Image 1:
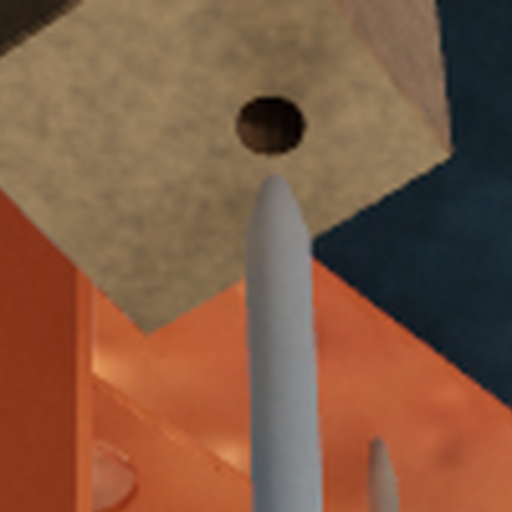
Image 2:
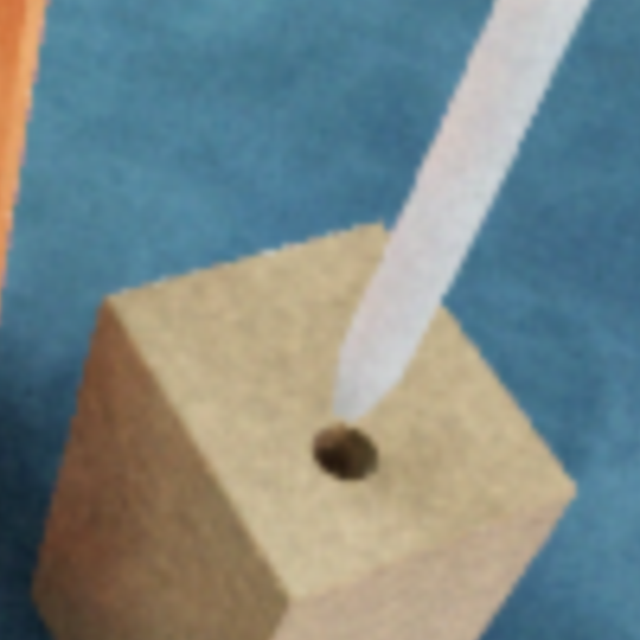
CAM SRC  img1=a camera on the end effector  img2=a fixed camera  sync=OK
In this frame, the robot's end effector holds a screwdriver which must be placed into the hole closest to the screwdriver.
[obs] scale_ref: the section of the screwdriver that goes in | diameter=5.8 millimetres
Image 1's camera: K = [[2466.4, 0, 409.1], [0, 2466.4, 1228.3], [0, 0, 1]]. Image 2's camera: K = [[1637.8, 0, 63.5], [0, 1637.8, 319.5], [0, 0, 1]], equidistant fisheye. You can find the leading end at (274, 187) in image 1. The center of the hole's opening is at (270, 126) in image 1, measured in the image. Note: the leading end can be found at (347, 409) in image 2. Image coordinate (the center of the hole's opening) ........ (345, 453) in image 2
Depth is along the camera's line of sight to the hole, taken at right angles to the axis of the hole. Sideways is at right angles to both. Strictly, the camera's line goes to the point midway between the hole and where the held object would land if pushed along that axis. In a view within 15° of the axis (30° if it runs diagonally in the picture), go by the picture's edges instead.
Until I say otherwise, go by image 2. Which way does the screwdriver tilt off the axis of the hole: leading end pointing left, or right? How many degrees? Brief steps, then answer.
Leading end at (347, 409)
30 mm back along its center line: (467, 161)
If it were straight, that would be at (455, 162)
The difference has a component of 10.6 px right
At about 13.48 px/mm, that's 10.6 / 13.48 = 0.8 mm
Its back end leans asin(0.8 / 30) = 2° that way, so its leading end points left
Answer: left, 2 degrees

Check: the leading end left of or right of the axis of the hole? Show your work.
Leading end at (347, 409), hole at (345, 453)
Gap along the axis ≈ 6.1 mm
Pushed straight in, it lands at (328, 450)
Its miss has a component of 16.0 px left
Scale that way ≈ 11.1 px/mm
Offset = 16.0 / 11.1 = 1.4 mm
Answer: left
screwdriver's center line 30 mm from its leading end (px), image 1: (284, 423)
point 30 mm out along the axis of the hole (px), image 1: (285, 365)
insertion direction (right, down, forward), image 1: [-0.07, -0.88, 0.47]
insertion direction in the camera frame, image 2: [-0.14, 0.64, 0.75]
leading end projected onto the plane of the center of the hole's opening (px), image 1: (272, 140)
